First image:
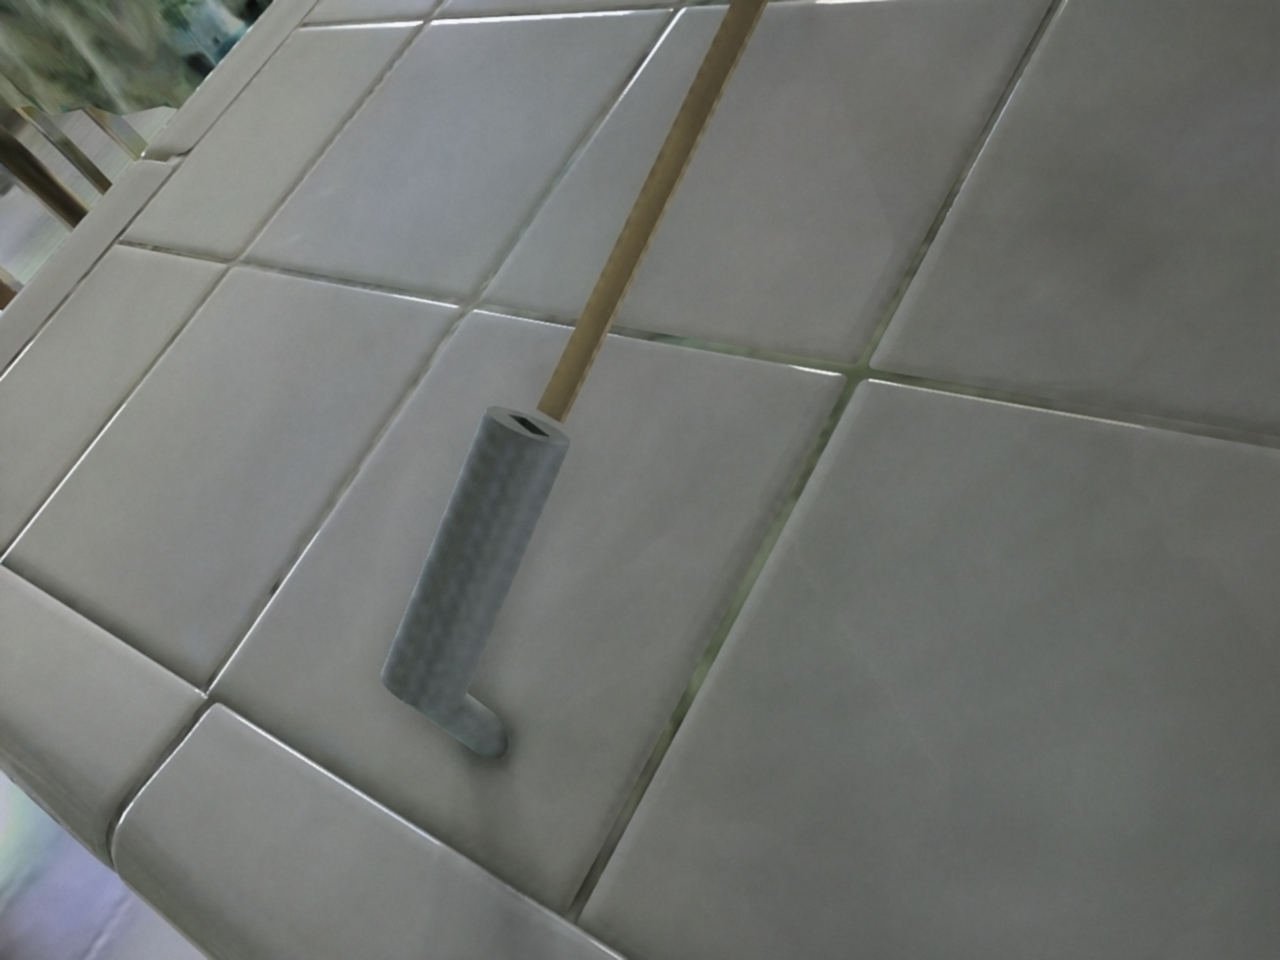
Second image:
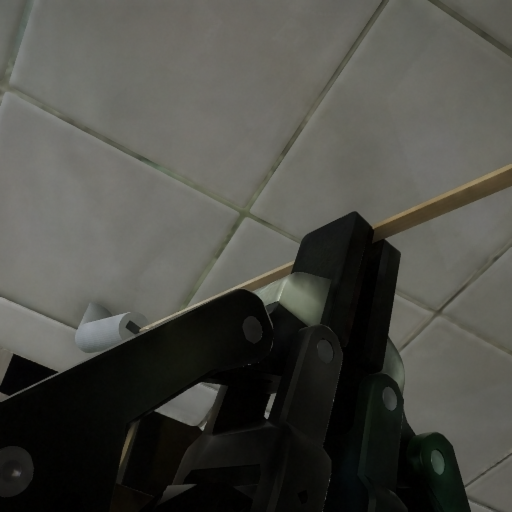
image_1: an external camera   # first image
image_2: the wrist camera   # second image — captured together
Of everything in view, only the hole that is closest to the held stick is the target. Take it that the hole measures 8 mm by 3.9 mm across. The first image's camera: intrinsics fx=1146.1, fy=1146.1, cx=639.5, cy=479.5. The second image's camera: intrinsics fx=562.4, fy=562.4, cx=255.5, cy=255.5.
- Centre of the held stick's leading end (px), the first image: [549, 416]
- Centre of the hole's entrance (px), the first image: [528, 425]
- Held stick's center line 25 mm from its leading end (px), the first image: [618, 274]
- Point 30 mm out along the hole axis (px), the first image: [598, 252]
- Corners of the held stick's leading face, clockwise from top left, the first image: [535, 408], [540, 410], [564, 424], [559, 422]
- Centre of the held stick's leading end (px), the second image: [145, 332]
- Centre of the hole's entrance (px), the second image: [134, 328]
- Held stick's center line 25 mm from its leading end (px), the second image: [175, 319]
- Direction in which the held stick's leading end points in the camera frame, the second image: [-0.62, 0.30, 0.72]
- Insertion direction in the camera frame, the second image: [-0.61, 0.19, 0.77]
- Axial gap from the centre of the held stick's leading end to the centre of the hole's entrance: 3.3 mm
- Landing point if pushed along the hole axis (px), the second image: [141, 333]
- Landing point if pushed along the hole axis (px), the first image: [542, 434]

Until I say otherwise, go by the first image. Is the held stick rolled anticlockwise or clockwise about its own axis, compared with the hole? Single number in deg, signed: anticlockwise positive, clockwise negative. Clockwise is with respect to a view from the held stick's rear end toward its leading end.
14

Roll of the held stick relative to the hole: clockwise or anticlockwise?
Anticlockwise

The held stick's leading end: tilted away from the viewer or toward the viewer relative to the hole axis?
Toward

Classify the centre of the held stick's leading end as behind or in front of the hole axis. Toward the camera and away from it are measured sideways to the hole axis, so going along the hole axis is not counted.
In front

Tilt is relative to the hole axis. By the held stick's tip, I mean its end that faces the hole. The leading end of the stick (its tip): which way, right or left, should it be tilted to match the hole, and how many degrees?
Right, 3°

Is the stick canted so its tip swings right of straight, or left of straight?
Left

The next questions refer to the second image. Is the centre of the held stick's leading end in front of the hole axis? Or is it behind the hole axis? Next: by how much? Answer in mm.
Behind, 2.9 mm

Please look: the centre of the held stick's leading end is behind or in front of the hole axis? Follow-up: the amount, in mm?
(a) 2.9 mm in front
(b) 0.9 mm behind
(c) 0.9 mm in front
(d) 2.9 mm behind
d
